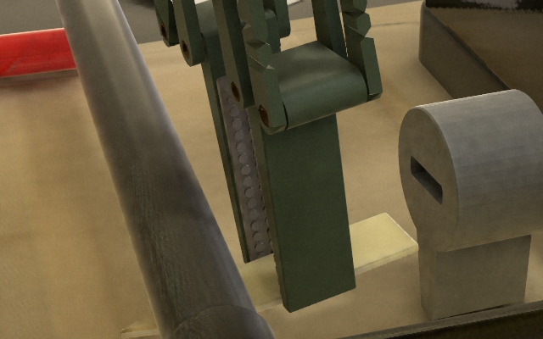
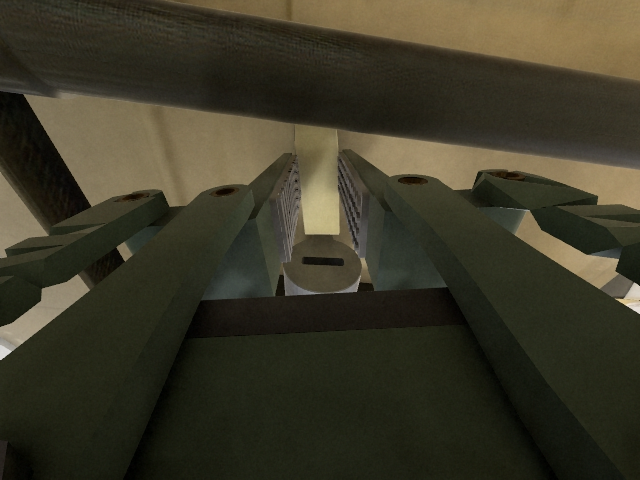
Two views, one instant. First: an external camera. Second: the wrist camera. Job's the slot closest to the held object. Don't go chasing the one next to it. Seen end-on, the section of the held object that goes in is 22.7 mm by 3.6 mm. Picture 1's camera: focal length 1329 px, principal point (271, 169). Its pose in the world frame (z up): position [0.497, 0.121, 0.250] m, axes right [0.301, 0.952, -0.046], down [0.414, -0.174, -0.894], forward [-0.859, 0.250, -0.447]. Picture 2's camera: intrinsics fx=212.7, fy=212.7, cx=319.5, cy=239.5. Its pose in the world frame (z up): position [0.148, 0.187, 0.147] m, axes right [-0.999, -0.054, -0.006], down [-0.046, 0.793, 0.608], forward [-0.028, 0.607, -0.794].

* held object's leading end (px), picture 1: (402, 230)
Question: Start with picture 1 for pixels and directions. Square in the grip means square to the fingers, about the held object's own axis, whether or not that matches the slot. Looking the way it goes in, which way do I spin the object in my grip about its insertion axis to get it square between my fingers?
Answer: Counterclockwise
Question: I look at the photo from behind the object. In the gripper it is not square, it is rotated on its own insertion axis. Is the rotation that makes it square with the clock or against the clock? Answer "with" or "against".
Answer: against
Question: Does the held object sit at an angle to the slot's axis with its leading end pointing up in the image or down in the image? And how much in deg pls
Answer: up, 9°
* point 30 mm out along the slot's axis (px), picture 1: (339, 196)
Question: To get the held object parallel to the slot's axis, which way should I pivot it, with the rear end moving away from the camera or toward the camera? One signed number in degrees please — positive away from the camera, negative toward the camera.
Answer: 3
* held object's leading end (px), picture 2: (322, 233)
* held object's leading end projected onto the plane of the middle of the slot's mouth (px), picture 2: (321, 244)
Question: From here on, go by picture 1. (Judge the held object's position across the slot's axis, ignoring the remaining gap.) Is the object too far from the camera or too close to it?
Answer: Too far from the camera, by 7.8 mm.
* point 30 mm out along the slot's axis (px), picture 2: (326, 219)
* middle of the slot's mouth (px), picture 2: (322, 261)
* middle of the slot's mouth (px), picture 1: (426, 179)
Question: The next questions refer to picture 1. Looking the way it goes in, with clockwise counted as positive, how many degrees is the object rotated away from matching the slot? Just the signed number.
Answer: +4
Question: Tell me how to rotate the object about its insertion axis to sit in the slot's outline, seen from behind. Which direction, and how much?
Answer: Counterclockwise, 4 degrees
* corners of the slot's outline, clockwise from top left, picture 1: (410, 153), (442, 187), (442, 206), (410, 172)
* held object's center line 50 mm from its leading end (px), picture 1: (265, 282)
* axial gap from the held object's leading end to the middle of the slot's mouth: 8.5 mm
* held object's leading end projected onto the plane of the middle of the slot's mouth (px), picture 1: (426, 226)
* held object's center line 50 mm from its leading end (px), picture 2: (317, 152)
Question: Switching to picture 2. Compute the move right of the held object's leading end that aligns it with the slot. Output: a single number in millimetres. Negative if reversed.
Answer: 1.7
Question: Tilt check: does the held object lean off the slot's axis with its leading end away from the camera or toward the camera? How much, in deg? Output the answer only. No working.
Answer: toward, 6°
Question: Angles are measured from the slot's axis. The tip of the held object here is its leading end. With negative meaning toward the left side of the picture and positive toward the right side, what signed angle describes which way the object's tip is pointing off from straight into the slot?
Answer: +7°
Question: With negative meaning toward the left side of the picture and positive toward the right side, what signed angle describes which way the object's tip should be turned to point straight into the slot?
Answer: -7°
